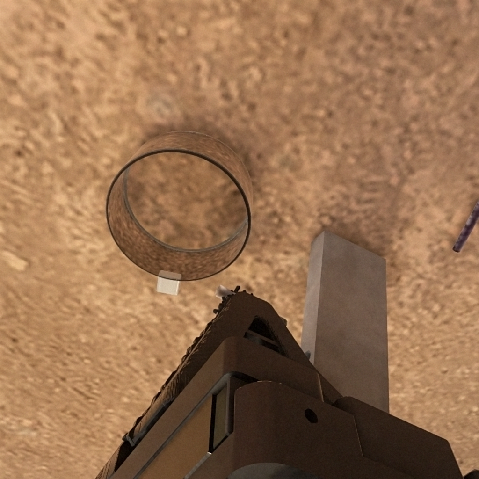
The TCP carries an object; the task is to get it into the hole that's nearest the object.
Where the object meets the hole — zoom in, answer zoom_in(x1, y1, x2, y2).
zoom_in(260, 270, 360, 370)
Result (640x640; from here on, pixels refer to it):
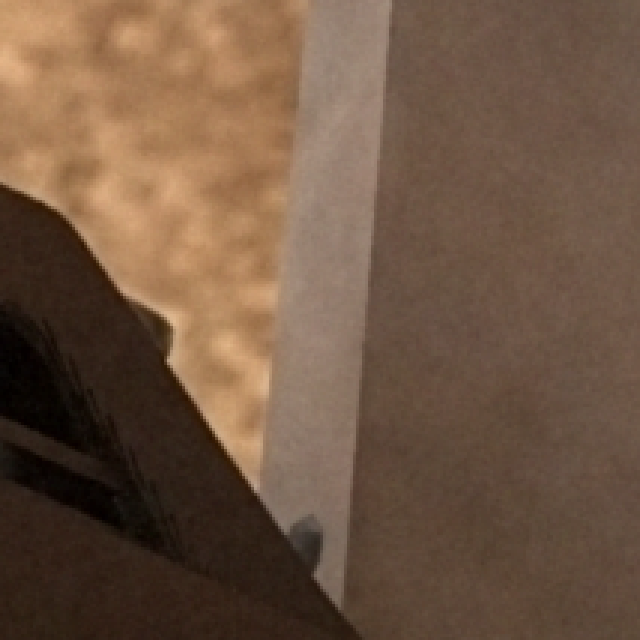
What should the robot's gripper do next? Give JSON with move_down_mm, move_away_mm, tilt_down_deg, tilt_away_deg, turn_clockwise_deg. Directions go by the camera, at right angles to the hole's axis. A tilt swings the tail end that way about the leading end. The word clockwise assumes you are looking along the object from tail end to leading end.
{"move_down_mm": 8.0, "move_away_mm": 2.3, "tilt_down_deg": 5, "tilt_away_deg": -1, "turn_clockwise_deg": 0}
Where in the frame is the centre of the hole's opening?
x=299, y=556
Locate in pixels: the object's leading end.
x=156, y=354
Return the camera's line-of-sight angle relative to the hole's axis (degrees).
62.0
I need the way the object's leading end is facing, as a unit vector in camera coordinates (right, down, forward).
[0.85, 0.48, 0.23]
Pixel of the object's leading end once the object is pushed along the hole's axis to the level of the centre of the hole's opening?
x=361, y=438
